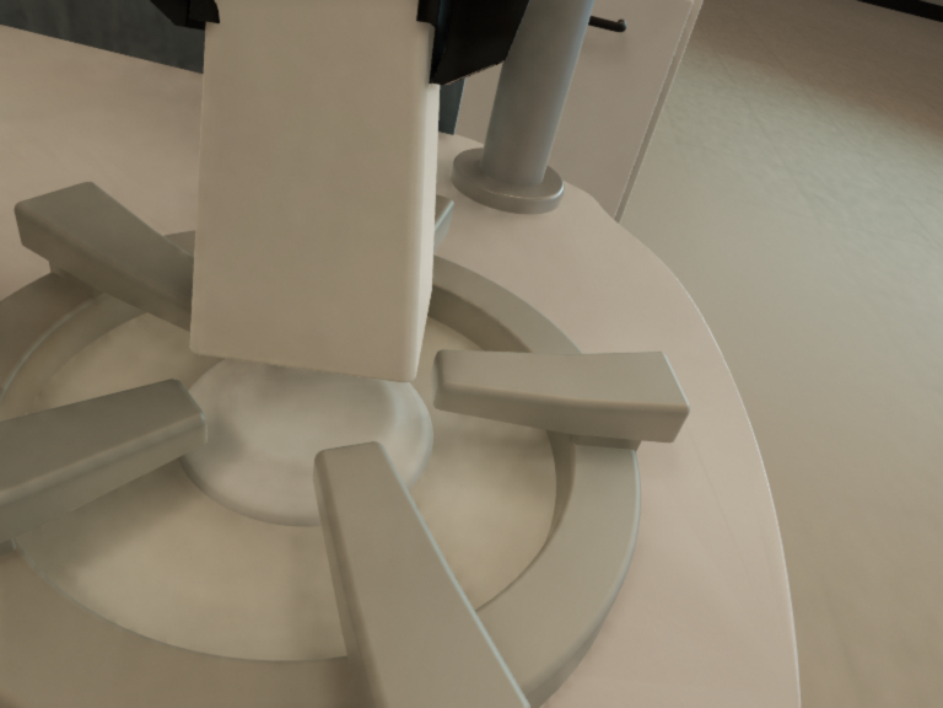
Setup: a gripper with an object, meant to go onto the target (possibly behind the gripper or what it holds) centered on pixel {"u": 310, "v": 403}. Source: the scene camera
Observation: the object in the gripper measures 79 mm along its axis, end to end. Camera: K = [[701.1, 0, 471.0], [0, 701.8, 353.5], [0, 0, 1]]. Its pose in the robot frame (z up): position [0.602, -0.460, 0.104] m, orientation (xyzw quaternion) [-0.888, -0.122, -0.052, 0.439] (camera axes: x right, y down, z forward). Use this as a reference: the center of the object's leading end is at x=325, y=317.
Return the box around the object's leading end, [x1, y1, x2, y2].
[186, 262, 432, 386]
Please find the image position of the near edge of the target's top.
x=304, y=473
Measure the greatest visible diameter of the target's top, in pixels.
187
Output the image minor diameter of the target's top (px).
127
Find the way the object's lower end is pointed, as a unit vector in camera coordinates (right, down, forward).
[-0.14, 0.85, 0.51]
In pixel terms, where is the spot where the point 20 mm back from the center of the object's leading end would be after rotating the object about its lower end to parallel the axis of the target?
x=334, y=219
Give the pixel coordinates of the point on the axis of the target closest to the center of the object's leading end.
x=316, y=331
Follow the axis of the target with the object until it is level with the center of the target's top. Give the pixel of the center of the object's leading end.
x=318, y=388
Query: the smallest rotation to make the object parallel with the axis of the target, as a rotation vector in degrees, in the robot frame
[7, 4, 0]
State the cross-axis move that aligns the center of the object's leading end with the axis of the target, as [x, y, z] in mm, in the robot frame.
[0.1, -4.6, 0.0]
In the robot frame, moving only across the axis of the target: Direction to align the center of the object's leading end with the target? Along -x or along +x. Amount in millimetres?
0.1 mm +x
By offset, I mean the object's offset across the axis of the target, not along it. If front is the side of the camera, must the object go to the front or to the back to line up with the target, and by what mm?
To the front, 4.4 mm.
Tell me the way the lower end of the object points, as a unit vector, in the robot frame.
[0.08, -0.12, -0.99]
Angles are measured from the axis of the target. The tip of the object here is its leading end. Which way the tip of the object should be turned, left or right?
It should be turned to the left.
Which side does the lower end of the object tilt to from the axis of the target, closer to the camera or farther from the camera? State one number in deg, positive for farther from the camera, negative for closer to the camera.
-8
